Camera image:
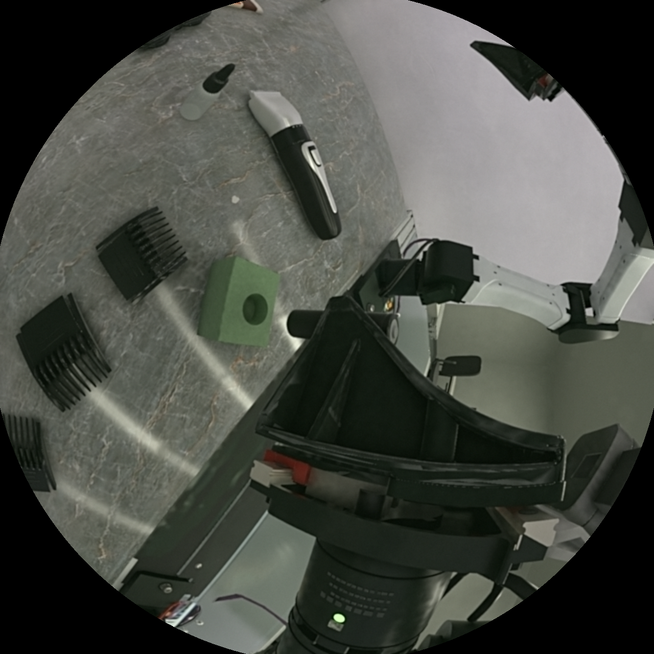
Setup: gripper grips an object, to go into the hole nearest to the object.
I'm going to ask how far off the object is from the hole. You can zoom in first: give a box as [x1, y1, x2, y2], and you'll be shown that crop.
[220, 250, 340, 370]
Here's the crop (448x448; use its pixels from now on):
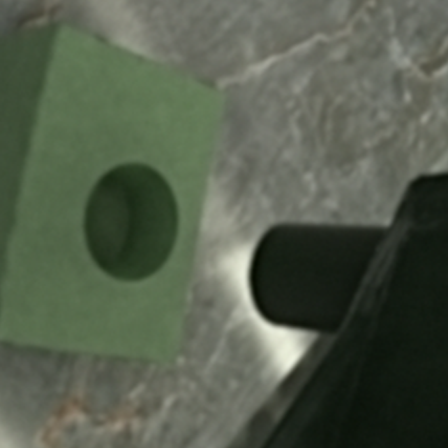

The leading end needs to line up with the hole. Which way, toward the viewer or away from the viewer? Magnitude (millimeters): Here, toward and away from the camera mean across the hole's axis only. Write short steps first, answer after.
Leading end at [281, 274], hole at [133, 222]
Gap along the axis ≈ 20.9 mm
Pushed straight in, it lands at [201, 266]
Its miss has a component of 71.3 px away from the viewer
Scale that way ≈ 4.28 px/mm
Offset = 71.3 / 4.28 = 16.7 mm
Answer: toward, 16.7 mm

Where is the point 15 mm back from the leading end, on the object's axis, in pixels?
[351, 280]

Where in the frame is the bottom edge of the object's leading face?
[278, 327]

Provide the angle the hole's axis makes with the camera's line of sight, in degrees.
37°

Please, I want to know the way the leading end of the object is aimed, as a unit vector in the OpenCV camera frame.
[-0.82, -0.07, 0.56]

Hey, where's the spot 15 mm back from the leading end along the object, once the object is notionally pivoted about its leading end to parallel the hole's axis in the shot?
[349, 281]

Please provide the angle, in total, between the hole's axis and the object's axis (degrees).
1°
